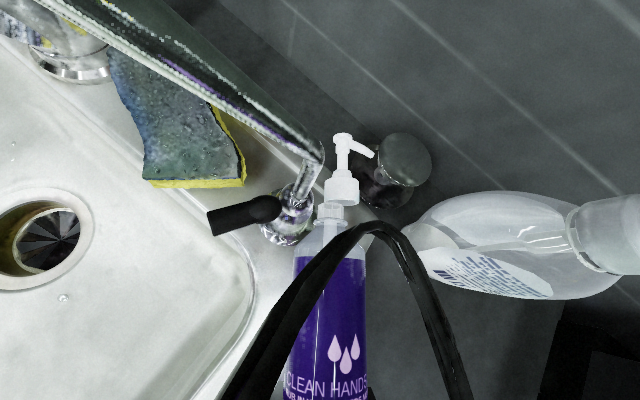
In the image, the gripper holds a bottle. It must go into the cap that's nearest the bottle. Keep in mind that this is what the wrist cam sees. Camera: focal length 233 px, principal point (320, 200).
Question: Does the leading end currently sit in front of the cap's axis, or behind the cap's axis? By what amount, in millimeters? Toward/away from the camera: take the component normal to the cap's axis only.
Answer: Unclear from this view: probably between 6.0 mm in front and 8.0 mm behind. I'd look again from closer, or from another side.

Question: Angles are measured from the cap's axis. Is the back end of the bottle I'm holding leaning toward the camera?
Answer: Yes.

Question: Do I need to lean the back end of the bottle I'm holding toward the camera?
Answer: No.

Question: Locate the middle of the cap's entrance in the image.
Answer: (341, 202)

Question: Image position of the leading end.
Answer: (330, 206)

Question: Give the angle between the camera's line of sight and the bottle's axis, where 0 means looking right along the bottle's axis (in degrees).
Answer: 72.8

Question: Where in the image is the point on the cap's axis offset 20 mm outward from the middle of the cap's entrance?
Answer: (340, 230)

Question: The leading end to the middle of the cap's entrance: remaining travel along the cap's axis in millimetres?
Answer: 2.1 mm

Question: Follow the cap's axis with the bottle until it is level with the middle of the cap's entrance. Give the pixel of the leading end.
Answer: (330, 203)
